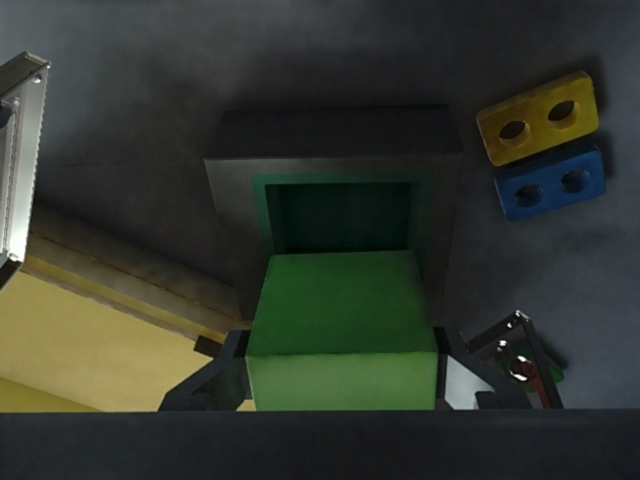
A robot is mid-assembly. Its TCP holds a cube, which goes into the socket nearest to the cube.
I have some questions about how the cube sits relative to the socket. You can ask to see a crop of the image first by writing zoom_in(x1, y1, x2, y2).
zoom_in(190, 90, 580, 480)
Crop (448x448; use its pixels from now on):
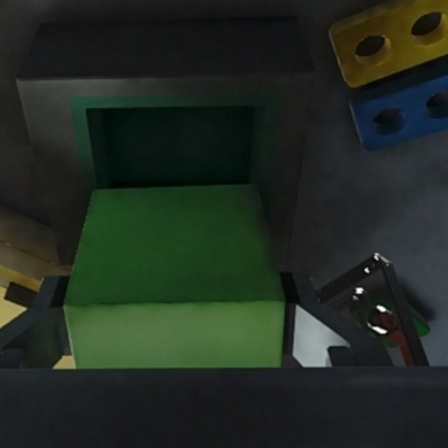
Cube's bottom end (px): (177, 247)
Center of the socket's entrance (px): (176, 171)
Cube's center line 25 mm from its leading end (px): (177, 290)
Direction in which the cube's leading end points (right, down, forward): [0.04, -0.48, 0.88]
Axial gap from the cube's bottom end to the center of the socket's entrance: 10.6 mm
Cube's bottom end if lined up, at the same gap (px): (175, 190)
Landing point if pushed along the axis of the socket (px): (177, 227)
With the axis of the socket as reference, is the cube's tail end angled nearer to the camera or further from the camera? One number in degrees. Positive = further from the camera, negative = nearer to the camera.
-11
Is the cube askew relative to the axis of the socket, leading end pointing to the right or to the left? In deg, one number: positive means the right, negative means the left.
-1
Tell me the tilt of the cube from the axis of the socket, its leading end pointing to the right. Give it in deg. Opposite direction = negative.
-1
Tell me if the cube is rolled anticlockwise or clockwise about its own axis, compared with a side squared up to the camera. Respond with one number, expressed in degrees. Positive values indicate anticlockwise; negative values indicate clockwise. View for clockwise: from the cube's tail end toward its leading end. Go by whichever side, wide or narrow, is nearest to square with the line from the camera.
2
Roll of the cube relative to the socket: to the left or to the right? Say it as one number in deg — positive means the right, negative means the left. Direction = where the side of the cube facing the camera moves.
-1
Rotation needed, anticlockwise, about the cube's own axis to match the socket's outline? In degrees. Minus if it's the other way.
-1
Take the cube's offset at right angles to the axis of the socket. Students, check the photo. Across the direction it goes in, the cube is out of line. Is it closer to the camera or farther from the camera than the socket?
Farther
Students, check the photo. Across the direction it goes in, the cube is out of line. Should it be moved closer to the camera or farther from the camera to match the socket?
Closer
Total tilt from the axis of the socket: 11 degrees
